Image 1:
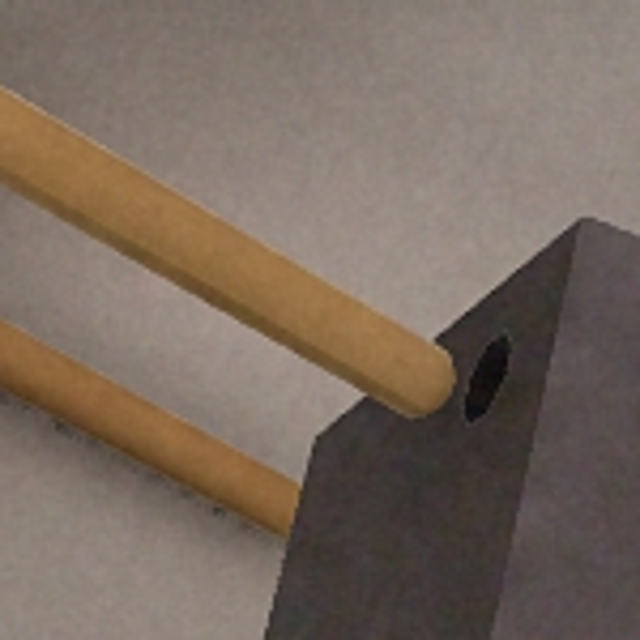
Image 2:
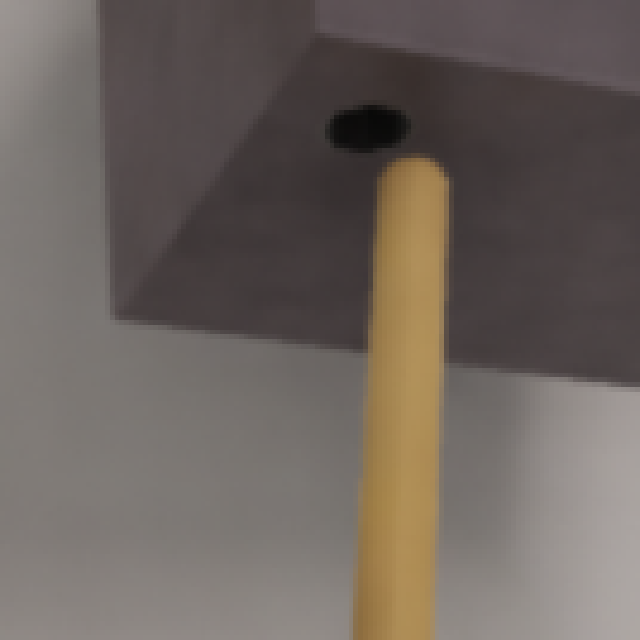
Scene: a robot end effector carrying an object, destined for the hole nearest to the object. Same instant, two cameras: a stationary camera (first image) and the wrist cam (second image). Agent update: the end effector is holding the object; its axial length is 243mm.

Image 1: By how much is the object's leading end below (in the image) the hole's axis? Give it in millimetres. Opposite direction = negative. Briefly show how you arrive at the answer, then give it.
Leading end at x=443, y=393, hole at x=486, y=378
Gap along the axis ≈ 3.0 mm
Pushed straight in, it lands at x=486, y=411
Its miss has a component of 30.1 px down in the image
Scale that way ≈ 15.77 px/mm
Offset = 30.1 / 15.77 = 1.9 mm
=> 1.9
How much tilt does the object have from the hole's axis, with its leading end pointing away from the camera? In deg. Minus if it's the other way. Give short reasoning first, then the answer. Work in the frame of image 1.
If it were straight, the object would be seen about 73° from end-on
It's seen about 74° from end-on
Its tail end leans 74 - 73 = 1° away from the camera, so its leading end points toward the camera
=> -1
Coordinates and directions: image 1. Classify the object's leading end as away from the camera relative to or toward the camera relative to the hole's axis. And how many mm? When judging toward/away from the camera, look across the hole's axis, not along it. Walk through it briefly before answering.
Image 1: leading end at x=443, y=393, hole at x=486, y=378
Image 2: leading end at x=414, y=168, hole at x=367, y=129
Let g be the gap along the axis, d the offset away from image 1's camera, and s the offset downward in image 1
s ≈ 1.9 mm
In image 1 it looks 2.1 mm out along the axis: 0.95 g + 0.31 d = 2.1
In image 2 it looks 3.0 mm across the axis (right is positive): -0.82 d + 0.58 s = 3.0
Solving: g = 3.0 mm, d = -2.3 mm
=> Toward, 2.3 mm
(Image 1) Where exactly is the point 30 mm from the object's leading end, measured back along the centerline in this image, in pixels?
x=33, y=154
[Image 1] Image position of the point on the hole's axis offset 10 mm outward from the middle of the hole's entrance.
x=343, y=320
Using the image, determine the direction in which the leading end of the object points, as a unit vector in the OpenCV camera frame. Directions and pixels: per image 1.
[0.86, 0.50, 0.04]
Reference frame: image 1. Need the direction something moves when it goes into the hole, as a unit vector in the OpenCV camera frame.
[0.93, 0.37, 0.05]
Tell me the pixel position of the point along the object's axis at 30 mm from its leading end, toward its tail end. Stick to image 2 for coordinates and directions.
x=395, y=573
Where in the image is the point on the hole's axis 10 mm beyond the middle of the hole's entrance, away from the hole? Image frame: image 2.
x=375, y=268
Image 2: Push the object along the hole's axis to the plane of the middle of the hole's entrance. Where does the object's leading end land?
x=411, y=127
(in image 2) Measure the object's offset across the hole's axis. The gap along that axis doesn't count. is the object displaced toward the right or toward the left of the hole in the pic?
toward the right
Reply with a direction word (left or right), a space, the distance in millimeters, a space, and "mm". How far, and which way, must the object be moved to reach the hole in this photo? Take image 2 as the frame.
left 3.0 mm
